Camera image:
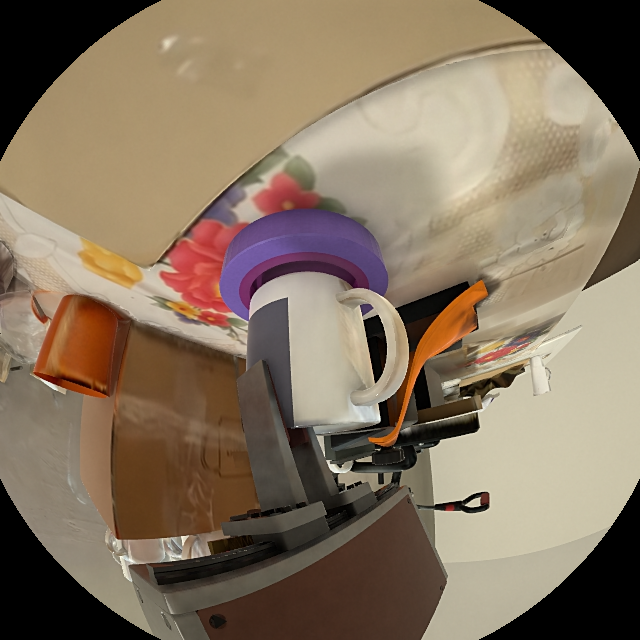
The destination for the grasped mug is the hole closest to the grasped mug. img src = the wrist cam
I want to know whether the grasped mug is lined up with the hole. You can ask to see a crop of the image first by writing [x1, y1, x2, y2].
[150, 200, 460, 510]
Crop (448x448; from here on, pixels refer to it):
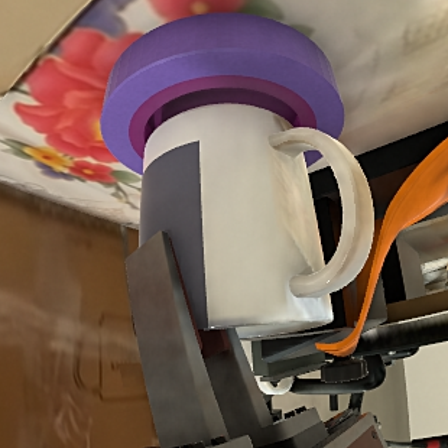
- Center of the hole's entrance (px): (223, 139)
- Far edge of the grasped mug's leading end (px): (224, 182)
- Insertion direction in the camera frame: [-0.07, -0.89, 0.46]
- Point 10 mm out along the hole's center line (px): (223, 156)
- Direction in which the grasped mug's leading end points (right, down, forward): [-0.09, -0.87, 0.49]
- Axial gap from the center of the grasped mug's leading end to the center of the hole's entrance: 3.1 mm
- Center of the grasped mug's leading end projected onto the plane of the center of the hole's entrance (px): (222, 143)
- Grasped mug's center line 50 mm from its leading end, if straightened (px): (227, 240)
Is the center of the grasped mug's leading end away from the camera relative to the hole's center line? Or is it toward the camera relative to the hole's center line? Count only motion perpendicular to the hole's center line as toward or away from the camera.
Away
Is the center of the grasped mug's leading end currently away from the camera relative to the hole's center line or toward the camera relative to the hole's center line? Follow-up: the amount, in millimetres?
Away, 3.8 mm
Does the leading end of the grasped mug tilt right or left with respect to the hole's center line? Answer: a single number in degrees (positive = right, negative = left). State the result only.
-1
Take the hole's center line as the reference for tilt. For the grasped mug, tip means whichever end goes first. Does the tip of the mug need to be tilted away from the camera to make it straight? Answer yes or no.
no
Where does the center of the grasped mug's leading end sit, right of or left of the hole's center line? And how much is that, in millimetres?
Left, 0.5 mm
